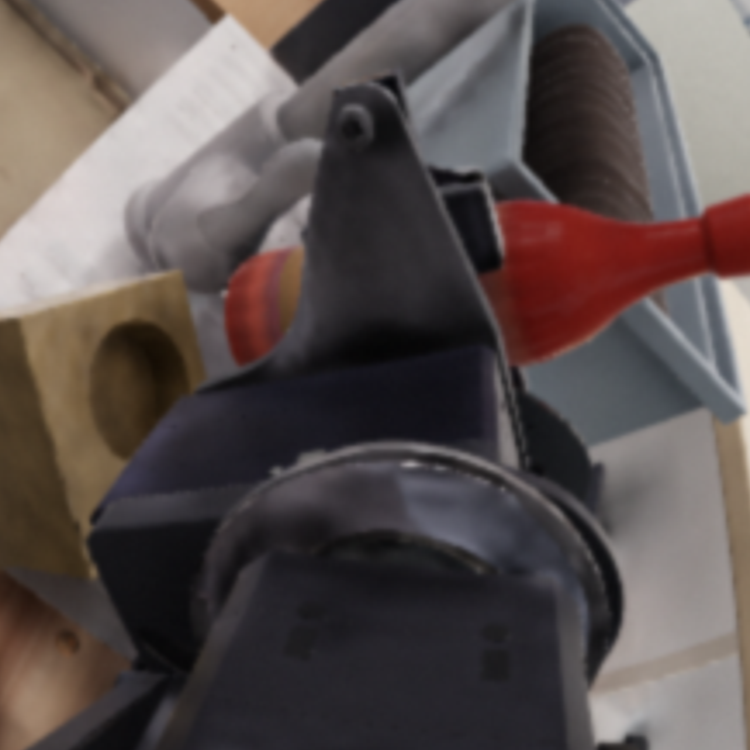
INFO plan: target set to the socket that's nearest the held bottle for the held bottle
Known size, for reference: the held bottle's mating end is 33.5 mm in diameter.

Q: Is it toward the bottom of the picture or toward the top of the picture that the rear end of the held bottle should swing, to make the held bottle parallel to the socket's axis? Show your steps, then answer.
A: Leading end at (253, 327)
50 mm back along its center line: (457, 294)
If it were straight, that would be at (451, 301)
The difference has a component of 7.4 px toward the top of the picture
At about 4.81 px/mm, that's 7.4 / 4.81 = 1.5 mm
Its rear end leans asin(1.5 / 50) = 2° that way, so its leading end points toward the bottom of the picture
=> Down
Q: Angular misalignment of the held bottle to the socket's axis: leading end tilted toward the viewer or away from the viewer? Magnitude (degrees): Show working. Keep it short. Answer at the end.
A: Leading end at (253, 327)
50 mm back along its center line: (457, 294)
If it were straight, that would be at (451, 301)
The difference has a component of 7.8 px away from the viewer
At about 1.87 px/mm, that's 7.8 / 1.87 = 4.2 mm
Its rear end leans asin(4.2 / 50) = 5° that way, so its leading end points toward the viewer
=> 5° toward
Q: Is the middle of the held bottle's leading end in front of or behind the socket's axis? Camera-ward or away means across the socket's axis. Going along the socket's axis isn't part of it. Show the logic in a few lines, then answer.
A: Leading end at (253, 327), socket at (142, 392)
Gap along the axis ≈ 22.1 mm
Pushed straight in, it lands at (181, 335)
Its miss has a component of 43.9 px away from the viewer
Scale that way ≈ 2.78 px/mm
Offset = 43.9 / 2.78 = 15.8 mm
=> Behind
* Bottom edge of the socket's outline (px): (150, 466)
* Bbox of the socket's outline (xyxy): [88, 319, 190, 466]
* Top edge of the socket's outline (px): (135, 318)
